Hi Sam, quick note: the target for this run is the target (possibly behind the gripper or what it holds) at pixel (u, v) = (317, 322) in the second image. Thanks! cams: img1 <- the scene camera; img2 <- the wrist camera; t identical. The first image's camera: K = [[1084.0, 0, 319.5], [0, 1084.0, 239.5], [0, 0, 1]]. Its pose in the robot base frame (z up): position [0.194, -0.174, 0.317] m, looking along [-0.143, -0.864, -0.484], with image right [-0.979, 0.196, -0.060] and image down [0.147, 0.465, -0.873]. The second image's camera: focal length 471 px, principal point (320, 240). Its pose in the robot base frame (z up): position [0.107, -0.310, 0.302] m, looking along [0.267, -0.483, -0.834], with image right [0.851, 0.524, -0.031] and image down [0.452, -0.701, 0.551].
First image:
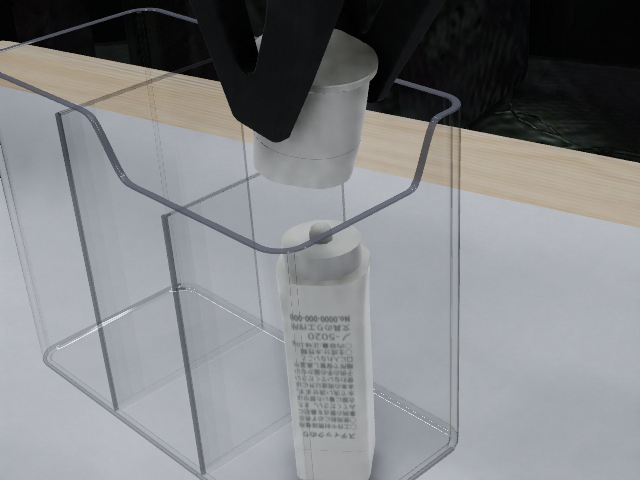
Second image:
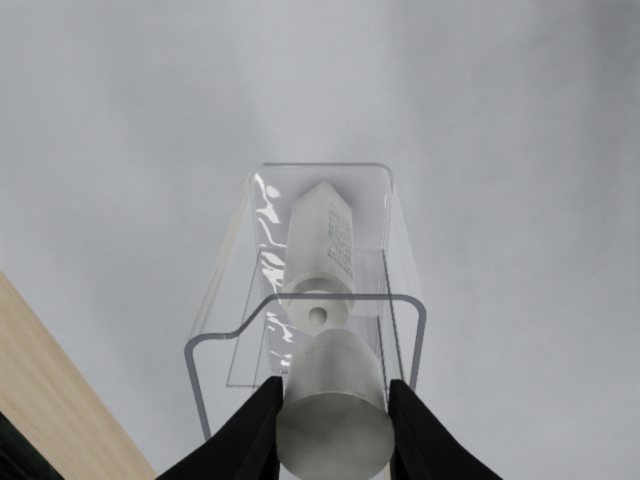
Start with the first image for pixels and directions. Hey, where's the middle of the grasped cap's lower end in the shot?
(304, 158)
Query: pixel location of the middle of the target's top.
(320, 224)
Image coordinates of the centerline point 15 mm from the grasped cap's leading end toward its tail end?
(310, 100)
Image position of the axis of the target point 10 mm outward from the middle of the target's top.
(317, 186)
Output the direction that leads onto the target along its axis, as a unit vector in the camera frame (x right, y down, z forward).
[0.06, 0.87, 0.48]
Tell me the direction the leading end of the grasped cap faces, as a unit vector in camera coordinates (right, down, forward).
[-0.09, 0.79, 0.61]
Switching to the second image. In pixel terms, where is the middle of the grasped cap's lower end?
(334, 367)
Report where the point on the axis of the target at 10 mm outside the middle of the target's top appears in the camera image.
(316, 346)
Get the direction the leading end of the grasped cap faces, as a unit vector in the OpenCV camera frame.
[0.04, -0.36, 0.93]
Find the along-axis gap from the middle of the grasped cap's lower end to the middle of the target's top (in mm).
19.6 mm
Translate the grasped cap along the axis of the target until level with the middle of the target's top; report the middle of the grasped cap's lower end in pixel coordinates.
(334, 317)
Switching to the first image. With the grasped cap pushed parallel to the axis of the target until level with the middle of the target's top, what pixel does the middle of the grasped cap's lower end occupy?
(310, 235)
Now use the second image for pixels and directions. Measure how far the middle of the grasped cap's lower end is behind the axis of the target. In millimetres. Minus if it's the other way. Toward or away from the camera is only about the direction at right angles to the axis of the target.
-2.5
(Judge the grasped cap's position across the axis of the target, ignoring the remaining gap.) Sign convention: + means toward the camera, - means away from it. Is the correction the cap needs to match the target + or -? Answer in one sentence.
The correction is -.
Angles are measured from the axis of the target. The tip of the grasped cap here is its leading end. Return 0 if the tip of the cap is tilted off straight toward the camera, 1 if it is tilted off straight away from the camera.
1
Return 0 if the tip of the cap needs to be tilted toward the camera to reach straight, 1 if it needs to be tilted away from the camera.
0
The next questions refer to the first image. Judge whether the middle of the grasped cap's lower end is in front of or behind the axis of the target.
in front
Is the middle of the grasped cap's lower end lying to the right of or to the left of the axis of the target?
left
